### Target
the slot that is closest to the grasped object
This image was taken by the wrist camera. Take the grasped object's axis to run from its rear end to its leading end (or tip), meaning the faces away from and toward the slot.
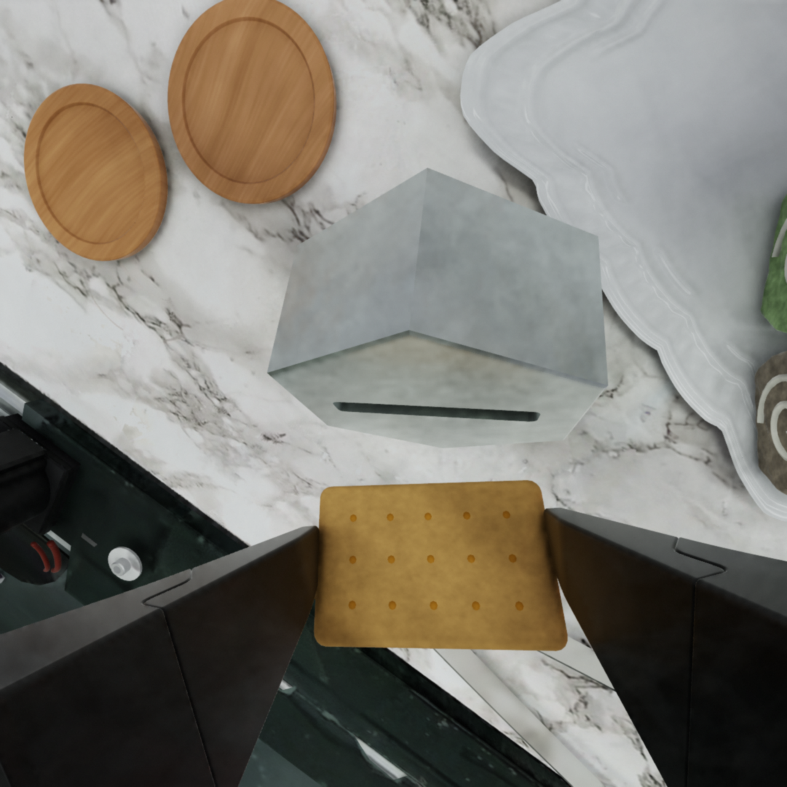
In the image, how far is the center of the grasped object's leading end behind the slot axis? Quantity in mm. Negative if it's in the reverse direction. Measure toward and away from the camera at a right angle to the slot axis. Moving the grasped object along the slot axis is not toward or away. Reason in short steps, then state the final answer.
Leading end at x=426, y=485, slot at x=432, y=411
Gap along the axis ≈ 21.5 mm
Pushed straight in, it lands at x=433, y=409
Its miss has a component of 2.6 px toward the viewer
Scale that way ≈ 1.06 px/mm
Offset = 2.6 / 1.06 = 2.5 mm
Final answer: -2.5

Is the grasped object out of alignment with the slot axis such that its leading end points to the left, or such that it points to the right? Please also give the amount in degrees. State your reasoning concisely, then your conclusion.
Leading end at x=426, y=485
30 mm back along its center line: x=431, y=611
If it were straight, that would be at x=416, y=609
The difference has a component of 14.8 px to the right
At about 4.18 px/mm, that's 14.8 / 4.18 = 3.5 mm
Its rear end leans asin(3.5 / 30) = 7° that way, so its leading end points to the left
Final answer: 7° left

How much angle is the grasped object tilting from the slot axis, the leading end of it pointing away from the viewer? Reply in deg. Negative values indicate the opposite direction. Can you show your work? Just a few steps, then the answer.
Leading end at x=426, y=485
30 mm back along its center line: x=431, y=611
If it were straight, that would be at x=416, y=609
The difference has a component of 1.4 px toward the viewer
At about 0.6 px/mm, that's 1.4 / 0.6 = 2.3 mm
Its rear end leans asin(2.3 / 30) = 4° that way, so its leading end points away from the viewer
Final answer: 4

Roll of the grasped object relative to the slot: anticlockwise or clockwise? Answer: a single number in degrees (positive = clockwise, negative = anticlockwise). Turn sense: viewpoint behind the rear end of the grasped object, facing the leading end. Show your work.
Across its leading end, its midline runs from x=324, y=488 to x=536, y=481
Matched to the slot, that would run from x=325, y=489 to x=536, y=480
So it's rolled about 2° clockwise
Final answer: 2

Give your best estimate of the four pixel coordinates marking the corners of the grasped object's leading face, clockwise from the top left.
x=320, y=485, x=538, y=478, x=533, y=484, x=328, y=491

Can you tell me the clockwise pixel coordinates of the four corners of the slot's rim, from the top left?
x=330, y=401, x=541, y=412, x=536, y=422, x=339, y=411
